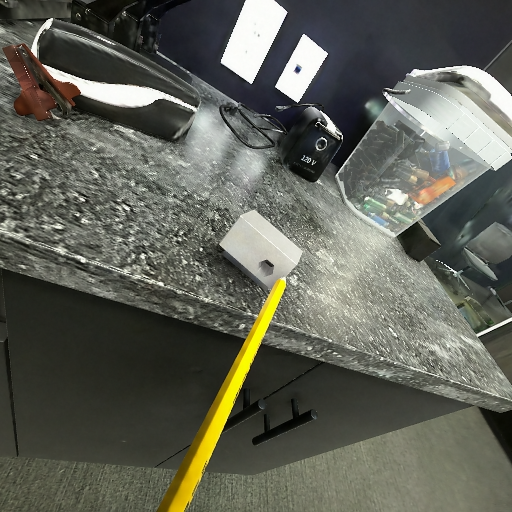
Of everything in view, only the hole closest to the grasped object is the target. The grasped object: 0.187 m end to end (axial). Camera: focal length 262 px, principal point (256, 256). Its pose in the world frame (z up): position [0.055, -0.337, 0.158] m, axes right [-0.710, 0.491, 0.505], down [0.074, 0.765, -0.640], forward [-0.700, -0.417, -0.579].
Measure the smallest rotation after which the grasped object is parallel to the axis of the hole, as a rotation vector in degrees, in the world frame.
[5, -7, -3]

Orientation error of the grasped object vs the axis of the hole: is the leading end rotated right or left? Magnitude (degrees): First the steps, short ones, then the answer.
Leading end at (284, 276)
50 mm back along its center line: (263, 319)
If it were straight, that would be at (268, 308)
The difference has a component of 4.8 px left
At about 1.79 px/mm, that's 4.8 / 1.79 = 2.7 mm
Its tail end leans asin(2.7 / 50) = 3° that way, so its leading end points right
Answer: Right, 3 degrees

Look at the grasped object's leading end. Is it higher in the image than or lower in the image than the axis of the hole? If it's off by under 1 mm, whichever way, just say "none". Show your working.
Leading end at (284, 276), hole at (265, 268)
Gap along the axis ≈ 2.0 mm
Pushed straight in, it lands at (285, 275)
Its miss has a component of 5.1 px toward the bottom of the picture
Scale that way ≈ 1.29 px/mm
Offset = 5.1 / 1.29 = 4.0 mm
Answer: Lower

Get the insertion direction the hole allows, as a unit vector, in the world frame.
[-0.86, -0.46, -0.22]

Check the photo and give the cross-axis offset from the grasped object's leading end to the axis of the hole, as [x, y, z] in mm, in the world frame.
[7.7, -11.8, -5.5]

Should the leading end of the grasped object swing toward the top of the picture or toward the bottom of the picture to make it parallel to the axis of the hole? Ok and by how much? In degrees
Down, 9 degrees
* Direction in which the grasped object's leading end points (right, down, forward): [0.32, -0.41, 0.85]
